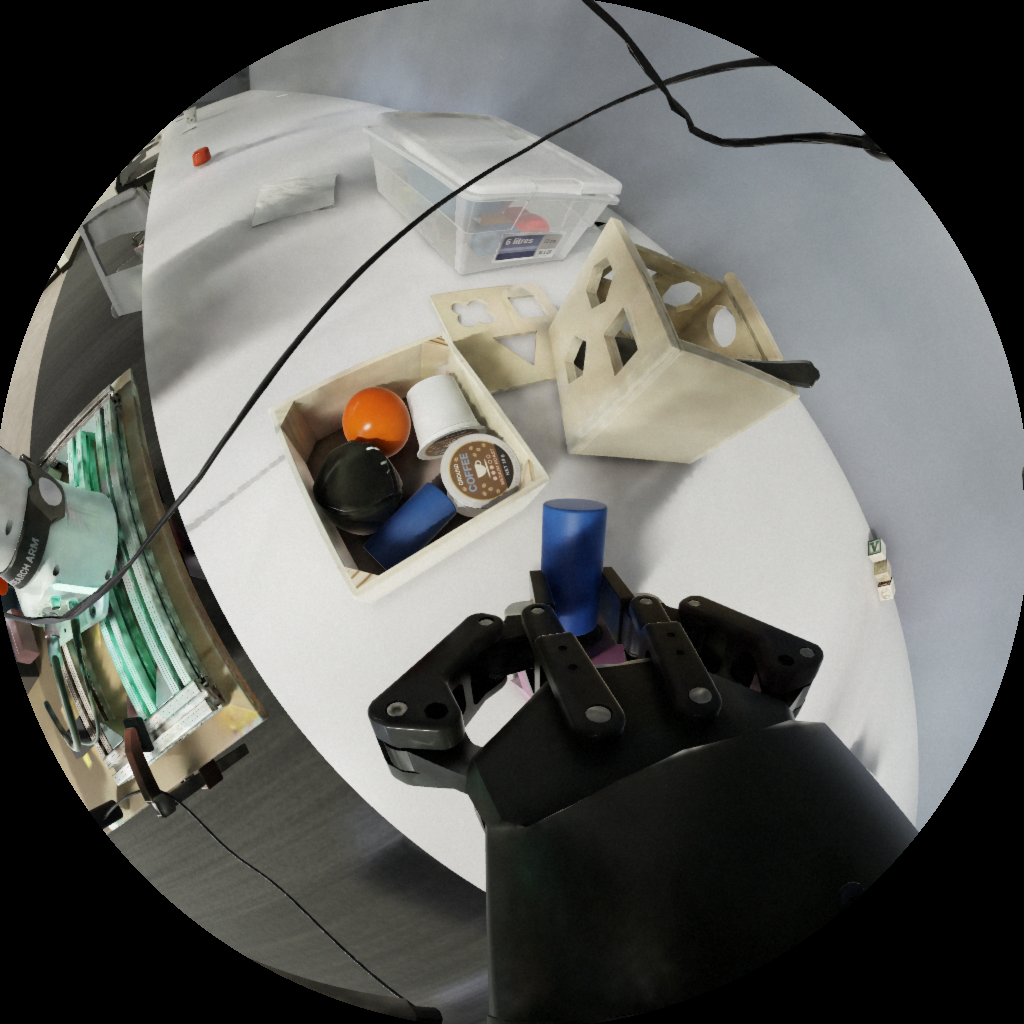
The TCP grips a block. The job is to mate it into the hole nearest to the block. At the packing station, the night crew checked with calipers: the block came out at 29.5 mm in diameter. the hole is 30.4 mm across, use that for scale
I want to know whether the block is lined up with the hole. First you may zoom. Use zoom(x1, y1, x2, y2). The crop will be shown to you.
zoom(460, 460, 680, 680)
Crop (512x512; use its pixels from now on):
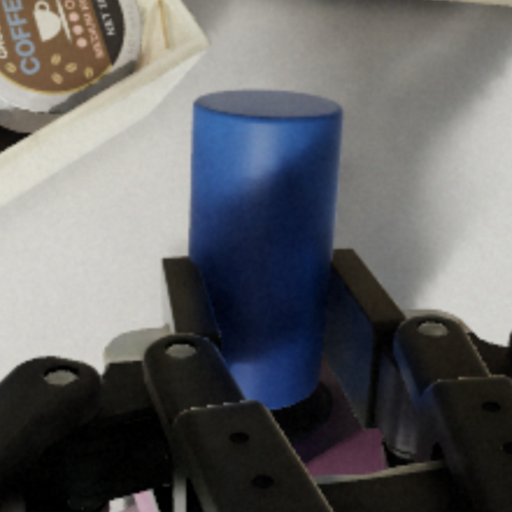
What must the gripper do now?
Tilt the block's rear end 15° to the left, pivoting on its leading end. Move the block 2 mm toward the viewer. Then guide it straight in.
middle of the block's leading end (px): (251, 376)
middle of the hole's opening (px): (257, 412)
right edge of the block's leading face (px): (318, 374)
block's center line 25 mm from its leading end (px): (259, 270)
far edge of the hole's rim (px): (250, 379)
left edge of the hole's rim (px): (189, 427)
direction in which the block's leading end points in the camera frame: [-0.01, 0.98, 0.22]
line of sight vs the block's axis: 60°
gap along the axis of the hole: 8 mm
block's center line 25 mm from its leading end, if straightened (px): (227, 273)
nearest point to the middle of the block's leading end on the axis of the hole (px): (250, 380)
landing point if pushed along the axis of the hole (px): (258, 407)
